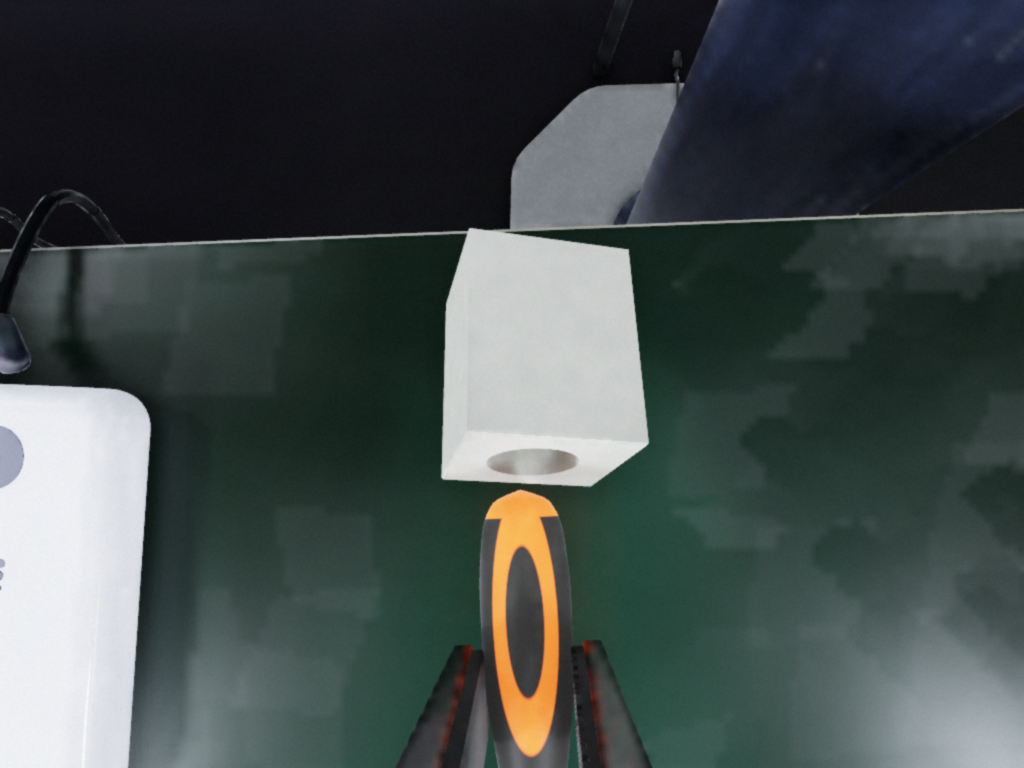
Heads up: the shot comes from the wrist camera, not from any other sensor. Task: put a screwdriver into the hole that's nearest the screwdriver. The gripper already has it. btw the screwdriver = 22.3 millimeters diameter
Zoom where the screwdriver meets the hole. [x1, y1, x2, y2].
[230, 258, 740, 768]
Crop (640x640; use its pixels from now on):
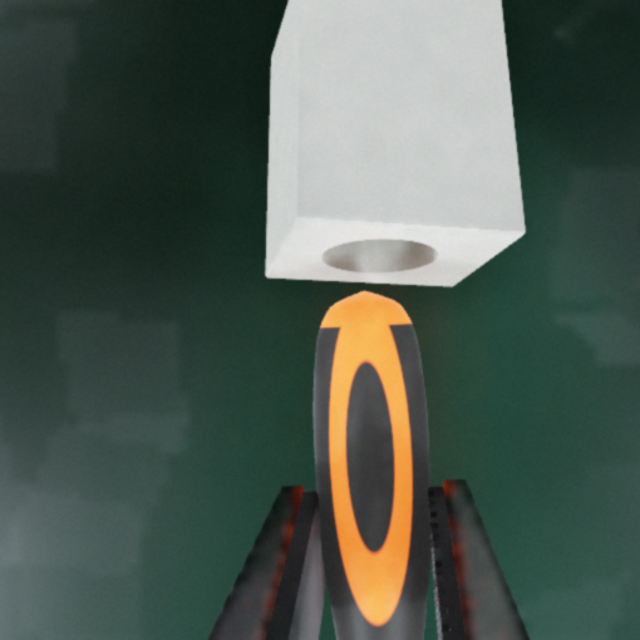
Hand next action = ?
Tilt the screwdriver's rear end 12° toward the viewer, pivoting on its leading end. Shift the screwdriver 3.3 mm to the right and 2.8 mm toward the viewer. Then push it straight in.
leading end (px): (364, 290)
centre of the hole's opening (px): (379, 257)
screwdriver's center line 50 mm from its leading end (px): (376, 557)
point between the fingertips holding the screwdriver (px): (376, 544)
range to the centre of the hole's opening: 16.8 cm
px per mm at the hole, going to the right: 5.0
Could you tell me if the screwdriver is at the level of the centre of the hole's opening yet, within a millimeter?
no
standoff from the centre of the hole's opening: 6.1 mm
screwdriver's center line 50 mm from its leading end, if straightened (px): (370, 566)
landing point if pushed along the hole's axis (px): (363, 261)
